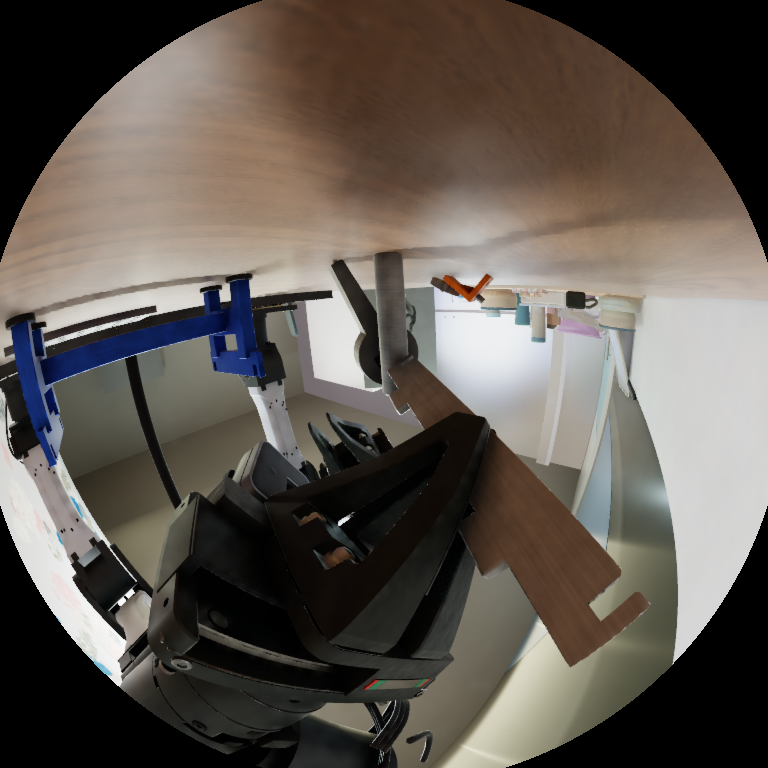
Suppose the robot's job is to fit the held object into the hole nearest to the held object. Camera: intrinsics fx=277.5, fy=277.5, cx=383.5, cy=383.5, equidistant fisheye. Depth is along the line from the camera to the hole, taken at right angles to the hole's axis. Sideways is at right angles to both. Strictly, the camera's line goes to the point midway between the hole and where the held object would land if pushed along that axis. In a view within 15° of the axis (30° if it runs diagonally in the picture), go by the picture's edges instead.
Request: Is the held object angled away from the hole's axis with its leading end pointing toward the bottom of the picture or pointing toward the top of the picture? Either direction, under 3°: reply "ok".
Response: Up
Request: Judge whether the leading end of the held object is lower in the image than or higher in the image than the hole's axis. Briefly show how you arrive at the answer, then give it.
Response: Leading end at (400, 364), hole at (389, 355)
Gap along the axis ≈ 27.9 mm
Pushed straight in, it lands at (388, 357)
Its miss has a component of 2.4 px toward the bottom of the picture
Scale that way ≈ 1.29 px/mm
Offset = 2.4 / 1.29 = 1.9 mm
=> Lower
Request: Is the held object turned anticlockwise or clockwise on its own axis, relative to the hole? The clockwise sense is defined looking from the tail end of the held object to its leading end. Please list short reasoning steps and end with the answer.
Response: Across its leading end, its midline runs from (388, 373) to (412, 355)
Matched to the hole, that would run from (387, 371) to (413, 357)
So it's rolled about 7° anticlockwise
=> Anticlockwise
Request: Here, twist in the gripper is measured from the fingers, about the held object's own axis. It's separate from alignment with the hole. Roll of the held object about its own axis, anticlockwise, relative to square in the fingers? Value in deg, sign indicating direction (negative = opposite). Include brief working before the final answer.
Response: Across its leading end, its midline runs from (388, 373) to (412, 355)
Square in the fingers, that would run from (388, 373) to (412, 356)
So it's rolled about 1° anticlockwise
=> 1
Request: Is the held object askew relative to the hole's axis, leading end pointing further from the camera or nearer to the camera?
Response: Further
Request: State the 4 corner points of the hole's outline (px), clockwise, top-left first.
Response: (373, 358), (400, 341), (405, 351), (379, 368)
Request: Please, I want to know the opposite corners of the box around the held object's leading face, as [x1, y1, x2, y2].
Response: [386, 353, 414, 376]
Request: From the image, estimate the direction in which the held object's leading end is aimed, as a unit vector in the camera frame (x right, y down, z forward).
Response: [-0.19, -0.35, 0.92]
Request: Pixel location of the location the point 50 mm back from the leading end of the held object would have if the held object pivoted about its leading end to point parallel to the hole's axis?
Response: (431, 384)
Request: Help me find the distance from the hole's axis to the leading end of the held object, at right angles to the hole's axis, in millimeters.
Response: 1.9 mm
